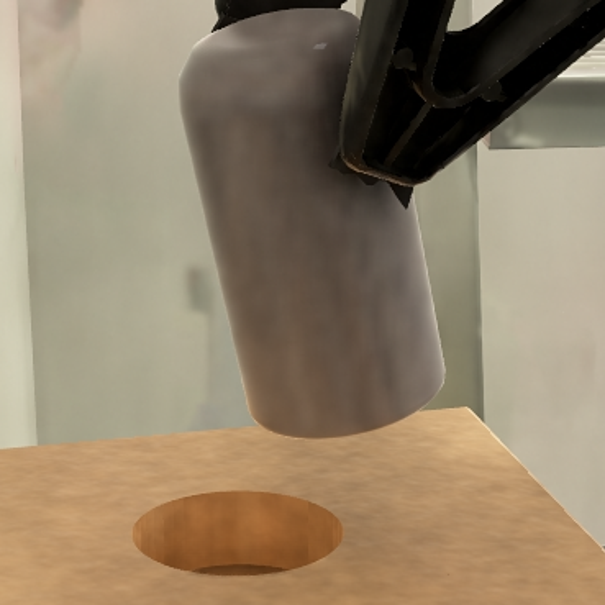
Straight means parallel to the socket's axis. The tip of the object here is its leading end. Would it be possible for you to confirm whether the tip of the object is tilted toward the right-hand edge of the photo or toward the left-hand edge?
It is tilted toward the right-hand edge.
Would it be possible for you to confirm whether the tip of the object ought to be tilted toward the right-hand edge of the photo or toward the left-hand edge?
It ought to be tilted toward the left-hand edge.
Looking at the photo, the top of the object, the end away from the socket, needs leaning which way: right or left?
right
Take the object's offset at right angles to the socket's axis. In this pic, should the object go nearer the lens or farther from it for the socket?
Nearer
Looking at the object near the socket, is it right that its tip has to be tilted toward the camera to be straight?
Yes
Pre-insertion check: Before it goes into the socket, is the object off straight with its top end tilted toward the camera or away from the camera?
Its top end is tilted 4° toward the camera.
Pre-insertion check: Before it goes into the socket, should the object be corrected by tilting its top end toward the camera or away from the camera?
Its top end should be tilted 4° away from the camera.
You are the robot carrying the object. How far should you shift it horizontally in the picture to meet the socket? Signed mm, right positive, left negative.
-16 mm
